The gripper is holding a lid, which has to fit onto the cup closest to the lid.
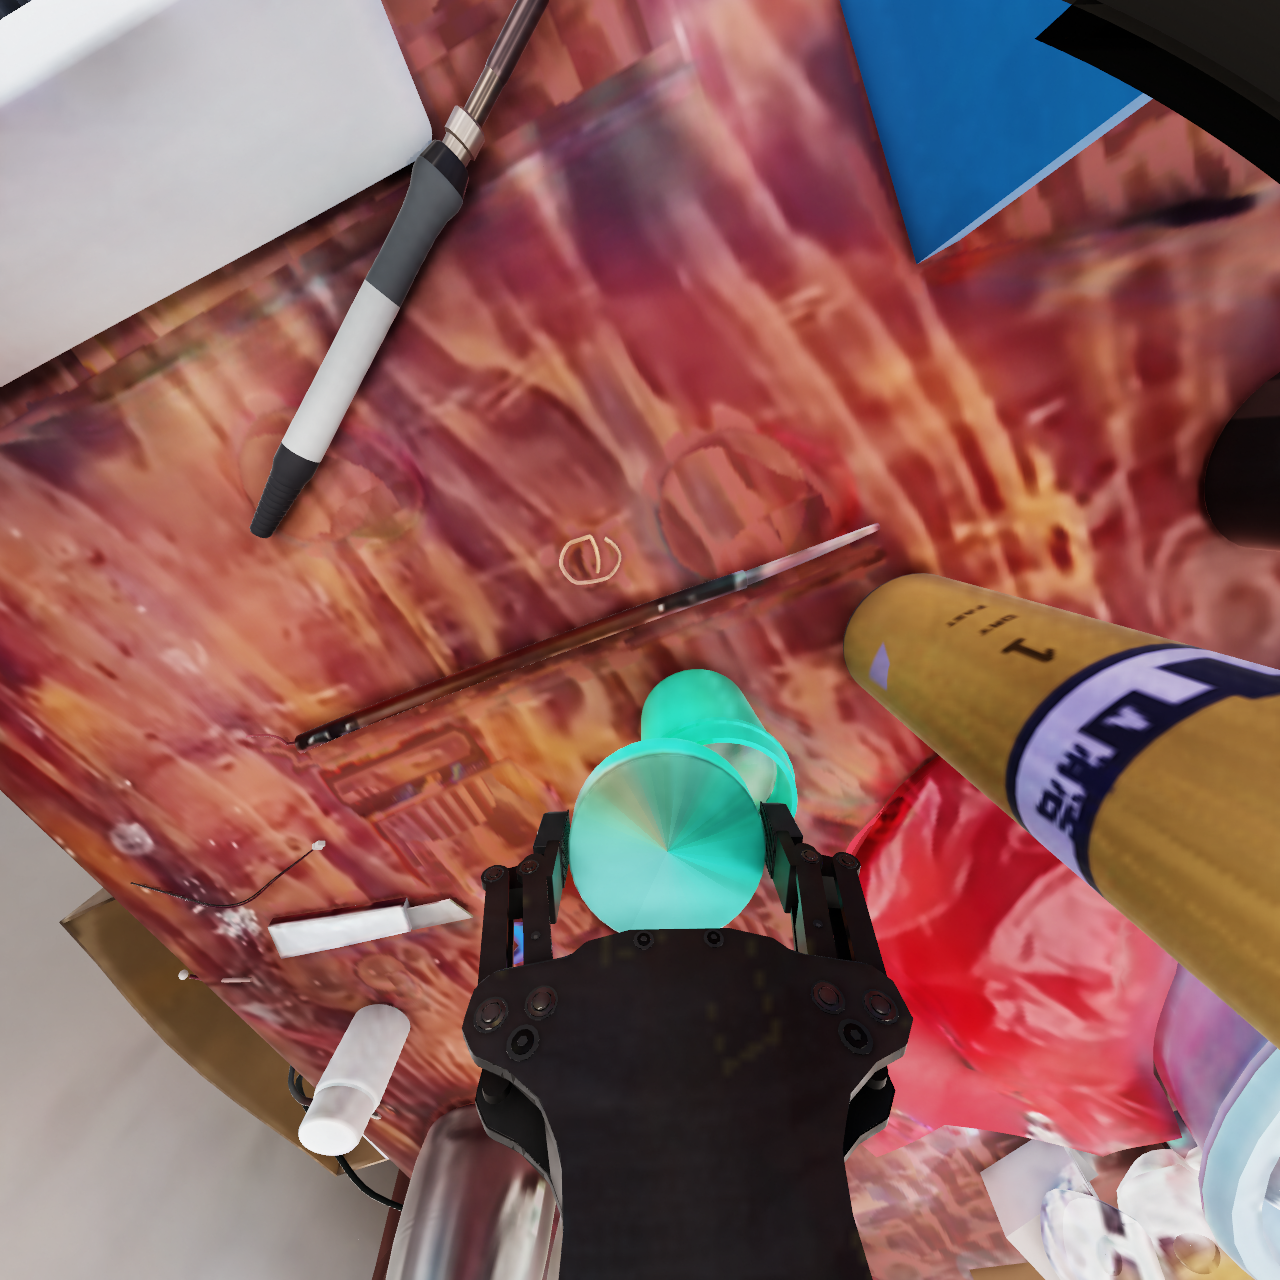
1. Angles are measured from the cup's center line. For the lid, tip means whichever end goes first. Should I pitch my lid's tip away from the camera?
No.

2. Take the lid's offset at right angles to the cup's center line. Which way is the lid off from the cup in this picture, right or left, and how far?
Left, 21.0 mm

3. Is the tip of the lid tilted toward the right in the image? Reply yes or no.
no

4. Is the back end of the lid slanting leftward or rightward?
It slants rightward.
